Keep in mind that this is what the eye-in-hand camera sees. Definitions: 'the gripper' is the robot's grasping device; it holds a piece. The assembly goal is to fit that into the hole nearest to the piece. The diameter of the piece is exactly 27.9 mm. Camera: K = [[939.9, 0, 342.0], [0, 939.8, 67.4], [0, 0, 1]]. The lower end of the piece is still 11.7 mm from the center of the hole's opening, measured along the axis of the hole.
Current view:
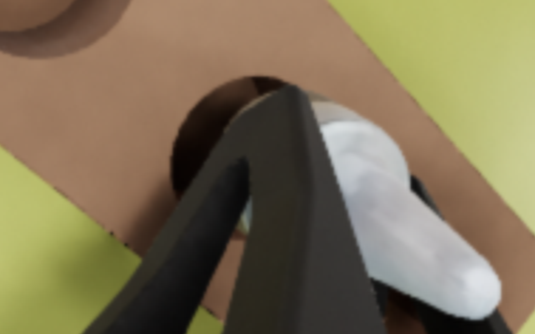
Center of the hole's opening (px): (251, 158)
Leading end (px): (285, 163)
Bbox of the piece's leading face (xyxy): [211, 87, 353, 238]
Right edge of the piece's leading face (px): (353, 153)
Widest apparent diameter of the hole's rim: 170 px
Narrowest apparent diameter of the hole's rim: 148 px
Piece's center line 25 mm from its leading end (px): (353, 210)
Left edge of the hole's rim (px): (170, 171)
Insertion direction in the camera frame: [-0.48, -0.18, 0.86]
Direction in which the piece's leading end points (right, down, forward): [-0.47, -0.20, 0.86]
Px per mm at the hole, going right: 4.9
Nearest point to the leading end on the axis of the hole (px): (277, 175)
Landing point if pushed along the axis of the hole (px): (258, 147)

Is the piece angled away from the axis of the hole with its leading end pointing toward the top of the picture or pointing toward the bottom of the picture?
Up

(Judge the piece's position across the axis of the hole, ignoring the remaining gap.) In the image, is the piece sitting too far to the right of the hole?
Yes

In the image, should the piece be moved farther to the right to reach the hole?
No

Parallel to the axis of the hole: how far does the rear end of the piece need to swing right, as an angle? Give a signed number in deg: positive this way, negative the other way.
0

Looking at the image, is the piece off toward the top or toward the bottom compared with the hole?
It's off toward the top of the image.

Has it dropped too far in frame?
No
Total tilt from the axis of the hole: 2°
